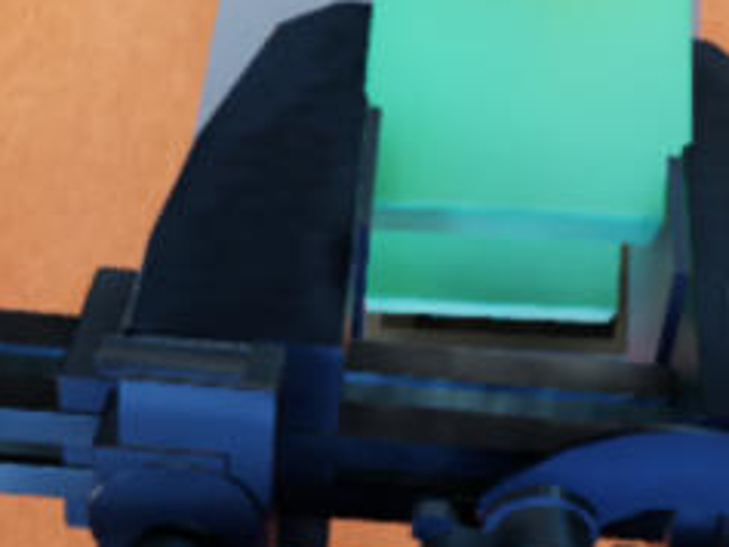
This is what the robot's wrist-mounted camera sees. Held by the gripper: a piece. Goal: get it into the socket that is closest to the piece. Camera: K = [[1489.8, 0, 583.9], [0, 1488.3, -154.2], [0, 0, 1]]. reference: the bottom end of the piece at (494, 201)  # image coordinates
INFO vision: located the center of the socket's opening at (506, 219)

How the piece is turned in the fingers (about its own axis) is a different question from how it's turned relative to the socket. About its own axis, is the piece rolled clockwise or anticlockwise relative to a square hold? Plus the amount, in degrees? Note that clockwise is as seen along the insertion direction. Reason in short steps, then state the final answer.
Across its bottom, its midline runs from (376, 195) to (610, 208)
Square in the fingers, that would run from (377, 190) to (610, 212)
So it's rolled about 2° anticlockwise
So: 2° anticlockwise

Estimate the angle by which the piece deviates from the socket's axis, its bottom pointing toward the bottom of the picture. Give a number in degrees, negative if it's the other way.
-1

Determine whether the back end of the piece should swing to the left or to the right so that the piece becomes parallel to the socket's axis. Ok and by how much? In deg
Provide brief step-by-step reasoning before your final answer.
Bottom at (494, 201)
50 mm back along its center line: (524, 90)
If it were straight, that would be at (412, 79)
The difference has a component of 110.2 px to the right
At about 9.96 px/mm, that's 110.2 / 9.96 = 11.1 mm
Its back end leans asin(11.1 / 50) = 13° that way, so its bottom points to the left
So: 13° left

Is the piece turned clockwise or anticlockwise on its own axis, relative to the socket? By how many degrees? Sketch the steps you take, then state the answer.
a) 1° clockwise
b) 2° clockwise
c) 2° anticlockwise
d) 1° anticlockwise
Across its bottom, its midline runs from (376, 195) to (610, 208)
Matched to the socket, that would run from (377, 190) to (610, 212)
So it's rolled about 2° anticlockwise
So: c

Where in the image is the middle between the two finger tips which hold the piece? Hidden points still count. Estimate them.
(520, 96)

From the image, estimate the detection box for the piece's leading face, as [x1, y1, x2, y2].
[366, 85, 613, 323]

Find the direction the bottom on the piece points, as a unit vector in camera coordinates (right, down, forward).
[-0.11, 0.43, 0.89]

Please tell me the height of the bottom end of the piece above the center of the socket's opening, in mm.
8.8

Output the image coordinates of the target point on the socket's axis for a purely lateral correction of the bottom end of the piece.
(495, 203)

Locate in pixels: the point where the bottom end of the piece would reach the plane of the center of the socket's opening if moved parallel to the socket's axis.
(505, 217)

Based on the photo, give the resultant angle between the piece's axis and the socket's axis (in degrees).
13
